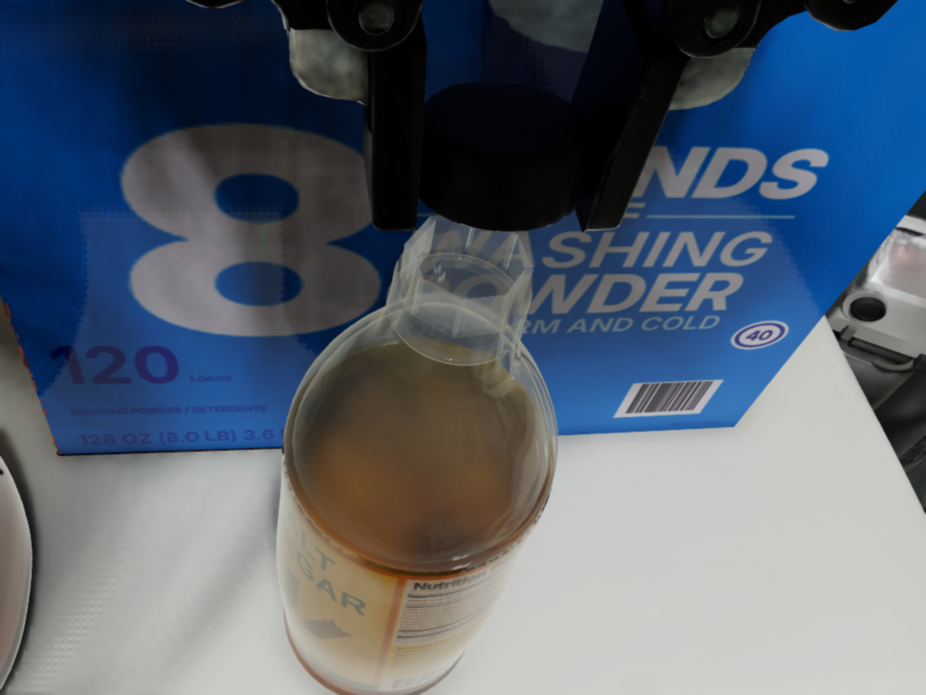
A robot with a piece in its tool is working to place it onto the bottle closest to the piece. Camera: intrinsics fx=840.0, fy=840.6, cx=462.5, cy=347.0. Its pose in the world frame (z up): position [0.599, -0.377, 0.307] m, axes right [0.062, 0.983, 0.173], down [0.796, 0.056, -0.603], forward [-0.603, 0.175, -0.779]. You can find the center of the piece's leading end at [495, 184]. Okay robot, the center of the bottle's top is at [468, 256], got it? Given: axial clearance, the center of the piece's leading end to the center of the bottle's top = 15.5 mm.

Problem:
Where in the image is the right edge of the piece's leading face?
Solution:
[580, 197]
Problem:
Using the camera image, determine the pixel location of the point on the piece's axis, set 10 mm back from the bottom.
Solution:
[502, 132]
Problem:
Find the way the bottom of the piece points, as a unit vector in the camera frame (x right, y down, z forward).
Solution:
[-0.08, 0.74, 0.67]
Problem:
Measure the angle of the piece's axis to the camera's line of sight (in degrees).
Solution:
59
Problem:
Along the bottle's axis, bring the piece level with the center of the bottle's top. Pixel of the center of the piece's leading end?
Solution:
[479, 245]
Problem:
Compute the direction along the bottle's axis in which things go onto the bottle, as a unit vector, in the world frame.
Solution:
[0.00, 0.00, -1.00]
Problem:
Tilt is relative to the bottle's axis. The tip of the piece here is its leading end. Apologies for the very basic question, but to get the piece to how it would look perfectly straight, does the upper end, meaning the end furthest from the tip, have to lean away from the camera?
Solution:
No
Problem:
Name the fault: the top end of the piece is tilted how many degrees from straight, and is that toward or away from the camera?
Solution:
9 degrees away from the camera
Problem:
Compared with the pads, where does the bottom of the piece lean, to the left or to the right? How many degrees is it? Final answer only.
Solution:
1° right
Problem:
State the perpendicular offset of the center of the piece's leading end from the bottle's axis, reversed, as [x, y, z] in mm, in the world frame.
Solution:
[3.0, -2.2, 0.0]
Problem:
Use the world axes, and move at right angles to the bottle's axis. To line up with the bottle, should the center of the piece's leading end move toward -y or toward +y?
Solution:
-y
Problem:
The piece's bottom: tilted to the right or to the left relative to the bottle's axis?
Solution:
Right
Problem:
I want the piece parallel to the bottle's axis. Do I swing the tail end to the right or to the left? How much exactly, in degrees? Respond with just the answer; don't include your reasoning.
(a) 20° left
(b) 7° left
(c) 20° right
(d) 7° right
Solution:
d
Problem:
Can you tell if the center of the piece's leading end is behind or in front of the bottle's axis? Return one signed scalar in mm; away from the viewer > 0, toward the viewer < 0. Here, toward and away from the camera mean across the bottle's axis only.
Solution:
+3.5
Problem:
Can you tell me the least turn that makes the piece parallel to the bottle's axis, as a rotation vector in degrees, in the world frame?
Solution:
[-5, 10, 0]
